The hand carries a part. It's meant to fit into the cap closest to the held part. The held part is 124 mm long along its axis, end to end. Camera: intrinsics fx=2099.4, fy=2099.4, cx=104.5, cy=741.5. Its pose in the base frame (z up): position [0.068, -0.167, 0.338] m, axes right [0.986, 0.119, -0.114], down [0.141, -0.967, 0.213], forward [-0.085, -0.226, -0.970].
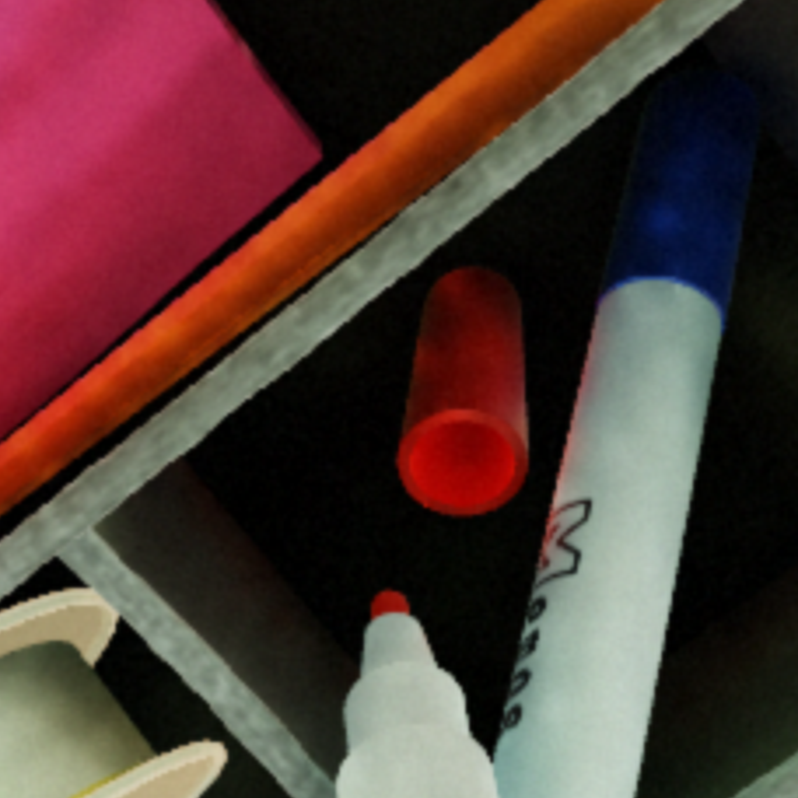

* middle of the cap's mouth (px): (462, 464)
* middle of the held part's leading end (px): (388, 601)
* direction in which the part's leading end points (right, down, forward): [0.02, -0.65, 0.76]
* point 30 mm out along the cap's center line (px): (452, 625)
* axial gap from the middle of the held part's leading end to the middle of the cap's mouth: 29.4 mm
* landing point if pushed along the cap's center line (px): (403, 445)
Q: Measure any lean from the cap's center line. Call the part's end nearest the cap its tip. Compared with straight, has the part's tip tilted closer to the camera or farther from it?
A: Farther from the camera.
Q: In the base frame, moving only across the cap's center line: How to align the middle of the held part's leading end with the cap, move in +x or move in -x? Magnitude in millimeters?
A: +x, 7.1 mm
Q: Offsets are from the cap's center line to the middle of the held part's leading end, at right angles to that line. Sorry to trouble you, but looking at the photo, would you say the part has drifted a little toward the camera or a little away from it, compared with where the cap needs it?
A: toward
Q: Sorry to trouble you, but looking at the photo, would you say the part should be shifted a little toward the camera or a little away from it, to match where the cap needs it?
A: away
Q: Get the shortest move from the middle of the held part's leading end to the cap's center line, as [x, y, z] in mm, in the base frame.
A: [7.1, -1.4, -0.8]
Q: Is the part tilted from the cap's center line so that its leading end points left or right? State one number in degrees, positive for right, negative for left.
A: -8
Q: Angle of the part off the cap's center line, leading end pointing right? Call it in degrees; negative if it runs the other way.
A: -8
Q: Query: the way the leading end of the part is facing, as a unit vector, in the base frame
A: [-0.14, 0.46, -0.88]
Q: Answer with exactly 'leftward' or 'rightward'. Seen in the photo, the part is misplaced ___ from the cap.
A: leftward
